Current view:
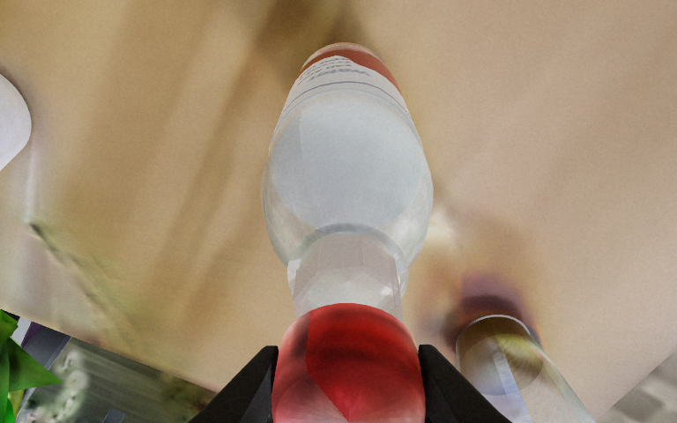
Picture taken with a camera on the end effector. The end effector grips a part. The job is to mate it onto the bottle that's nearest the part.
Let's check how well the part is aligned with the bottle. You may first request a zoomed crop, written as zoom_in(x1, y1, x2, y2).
zoom_in(210, 183, 450, 423)
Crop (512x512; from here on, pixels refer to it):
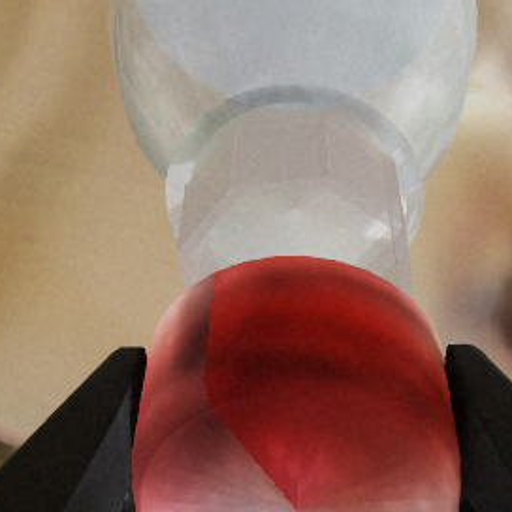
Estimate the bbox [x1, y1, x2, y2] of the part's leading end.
[146, 256, 444, 482]
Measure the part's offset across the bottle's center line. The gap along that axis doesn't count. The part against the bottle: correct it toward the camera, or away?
toward the camera
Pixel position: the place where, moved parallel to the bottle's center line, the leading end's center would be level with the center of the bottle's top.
(294, 325)
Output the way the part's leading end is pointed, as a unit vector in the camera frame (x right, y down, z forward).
[0.01, -0.46, 0.89]
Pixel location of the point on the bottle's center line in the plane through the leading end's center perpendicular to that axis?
(296, 325)
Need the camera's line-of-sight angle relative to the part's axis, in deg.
44°
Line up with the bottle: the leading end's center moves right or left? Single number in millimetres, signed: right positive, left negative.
+0.2
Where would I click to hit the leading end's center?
(295, 376)
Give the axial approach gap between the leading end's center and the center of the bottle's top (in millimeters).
8.1 mm
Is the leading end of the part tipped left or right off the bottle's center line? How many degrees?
0°
